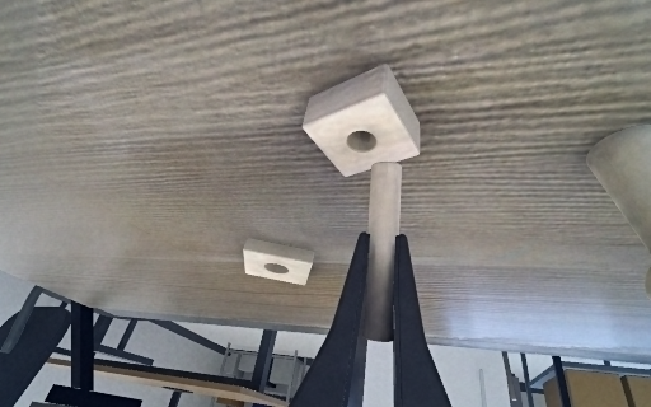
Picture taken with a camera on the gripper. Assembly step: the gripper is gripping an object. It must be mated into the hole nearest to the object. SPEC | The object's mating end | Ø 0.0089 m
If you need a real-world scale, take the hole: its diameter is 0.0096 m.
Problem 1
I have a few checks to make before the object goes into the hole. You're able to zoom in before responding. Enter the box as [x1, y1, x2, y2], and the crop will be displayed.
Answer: [270, 10, 530, 270]
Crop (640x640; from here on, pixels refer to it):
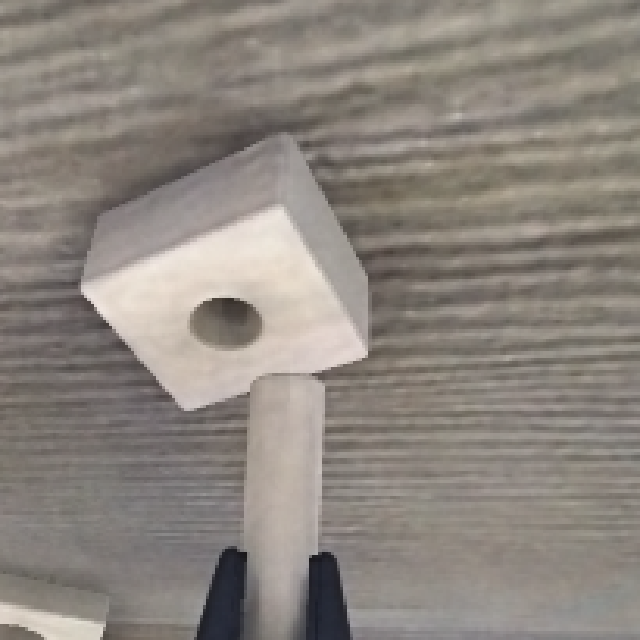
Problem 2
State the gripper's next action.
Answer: Tilt the object's tail end 3° left and 25° toward the camera, pivoting on its leading end. Move the object 8.4 mm left and 5.4 mm away from the camera. Then push it straight in.
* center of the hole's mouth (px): (225, 326)
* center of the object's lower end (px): (287, 381)
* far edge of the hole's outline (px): (224, 351)
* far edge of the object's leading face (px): (284, 391)
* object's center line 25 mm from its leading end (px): (279, 591)
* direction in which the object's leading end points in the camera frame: [0.06, -0.99, 0.15]
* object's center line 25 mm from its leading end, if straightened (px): (275, 564)
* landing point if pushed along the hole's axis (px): (292, 301)
